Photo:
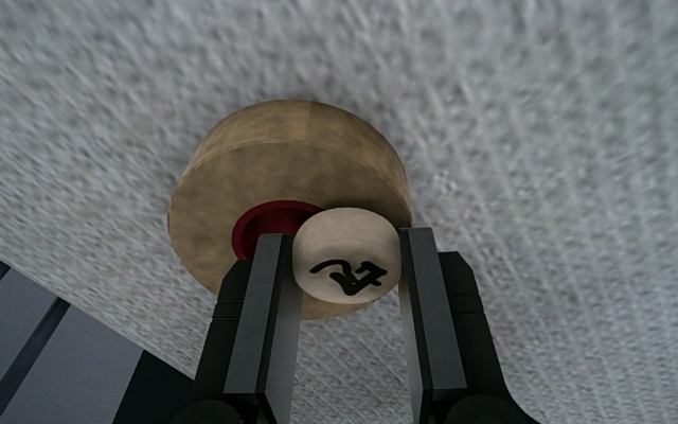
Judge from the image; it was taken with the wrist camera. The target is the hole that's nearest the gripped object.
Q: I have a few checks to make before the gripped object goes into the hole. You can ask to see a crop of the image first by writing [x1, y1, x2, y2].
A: [150, 0, 540, 390]
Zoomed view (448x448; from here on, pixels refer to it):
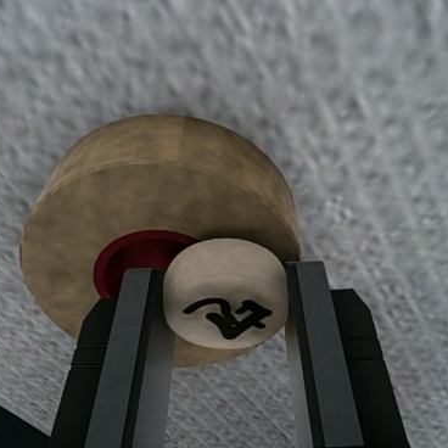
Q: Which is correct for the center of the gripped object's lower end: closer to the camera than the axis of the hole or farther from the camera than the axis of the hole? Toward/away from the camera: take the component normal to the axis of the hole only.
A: Closer
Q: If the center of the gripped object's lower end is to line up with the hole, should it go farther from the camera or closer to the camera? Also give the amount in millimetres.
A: Farther, 9.1 mm
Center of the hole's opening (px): [162, 283]
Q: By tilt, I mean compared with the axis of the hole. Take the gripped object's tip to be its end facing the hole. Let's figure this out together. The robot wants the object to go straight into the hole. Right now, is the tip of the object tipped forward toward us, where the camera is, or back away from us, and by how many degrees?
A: Forward toward us, 8 degrees.
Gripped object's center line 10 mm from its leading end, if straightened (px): [225, 310]
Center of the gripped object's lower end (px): [226, 273]
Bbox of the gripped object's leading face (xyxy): [168, 234, 284, 307]
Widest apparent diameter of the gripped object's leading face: 116 px
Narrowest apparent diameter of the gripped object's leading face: 73 px
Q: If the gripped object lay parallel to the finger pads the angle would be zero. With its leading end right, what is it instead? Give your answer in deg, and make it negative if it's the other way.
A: 1
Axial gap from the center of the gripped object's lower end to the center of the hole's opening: 4.5 mm
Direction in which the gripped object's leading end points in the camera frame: [0.02, -0.74, 0.67]
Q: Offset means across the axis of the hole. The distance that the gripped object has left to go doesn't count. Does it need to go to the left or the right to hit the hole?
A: left
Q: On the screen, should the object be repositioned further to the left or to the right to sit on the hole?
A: It should be repositioned further to the left.
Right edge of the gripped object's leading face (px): [283, 278]
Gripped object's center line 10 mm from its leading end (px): [225, 314]
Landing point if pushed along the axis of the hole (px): [226, 259]
